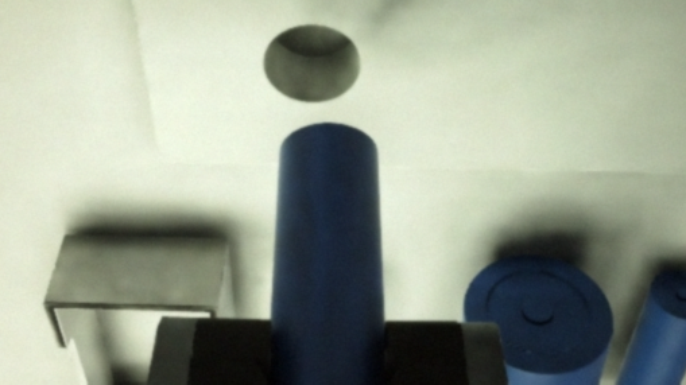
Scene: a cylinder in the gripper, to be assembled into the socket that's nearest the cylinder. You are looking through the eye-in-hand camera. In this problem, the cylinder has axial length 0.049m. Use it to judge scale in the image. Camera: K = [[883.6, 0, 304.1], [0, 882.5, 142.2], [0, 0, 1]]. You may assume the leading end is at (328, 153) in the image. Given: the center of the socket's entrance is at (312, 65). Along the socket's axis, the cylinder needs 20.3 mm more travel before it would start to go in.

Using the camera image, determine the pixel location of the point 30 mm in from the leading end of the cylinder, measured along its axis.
(327, 317)

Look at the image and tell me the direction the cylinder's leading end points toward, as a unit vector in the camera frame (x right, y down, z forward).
[0.02, -0.76, 0.64]

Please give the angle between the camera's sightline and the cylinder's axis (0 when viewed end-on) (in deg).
51°

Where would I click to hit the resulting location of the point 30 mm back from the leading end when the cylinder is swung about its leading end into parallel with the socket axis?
(325, 303)

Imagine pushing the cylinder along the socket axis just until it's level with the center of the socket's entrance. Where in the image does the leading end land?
(330, 75)

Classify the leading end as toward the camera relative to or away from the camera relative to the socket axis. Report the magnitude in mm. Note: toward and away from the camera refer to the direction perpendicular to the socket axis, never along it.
away, 2.1 mm

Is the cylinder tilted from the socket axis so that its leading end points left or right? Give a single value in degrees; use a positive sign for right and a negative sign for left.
-1

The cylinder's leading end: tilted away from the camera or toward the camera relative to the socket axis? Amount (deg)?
toward, 7°

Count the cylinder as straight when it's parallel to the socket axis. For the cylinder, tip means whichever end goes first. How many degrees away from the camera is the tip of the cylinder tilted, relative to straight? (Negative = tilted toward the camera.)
-7°
